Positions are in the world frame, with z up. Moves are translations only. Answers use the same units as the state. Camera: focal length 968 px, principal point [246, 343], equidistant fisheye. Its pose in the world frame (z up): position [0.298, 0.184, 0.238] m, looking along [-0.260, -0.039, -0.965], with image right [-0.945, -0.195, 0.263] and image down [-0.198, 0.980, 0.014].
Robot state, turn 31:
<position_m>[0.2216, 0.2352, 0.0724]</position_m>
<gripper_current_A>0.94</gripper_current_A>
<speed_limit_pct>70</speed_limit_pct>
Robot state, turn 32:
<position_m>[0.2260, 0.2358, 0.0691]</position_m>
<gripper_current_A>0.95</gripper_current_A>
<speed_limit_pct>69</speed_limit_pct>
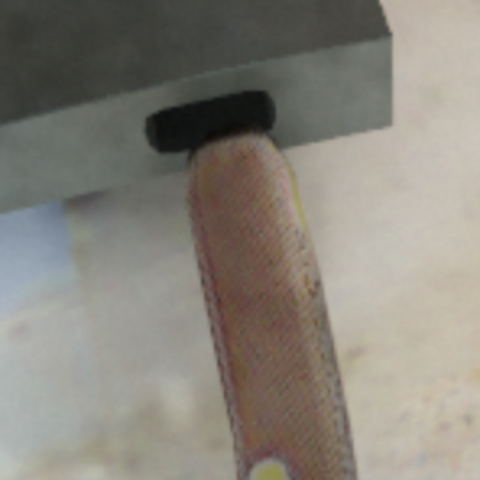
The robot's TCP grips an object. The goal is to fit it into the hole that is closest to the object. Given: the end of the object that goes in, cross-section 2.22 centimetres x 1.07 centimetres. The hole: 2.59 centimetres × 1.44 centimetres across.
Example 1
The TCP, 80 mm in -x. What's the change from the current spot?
[-0.0800, 0.0000, 0.0000]
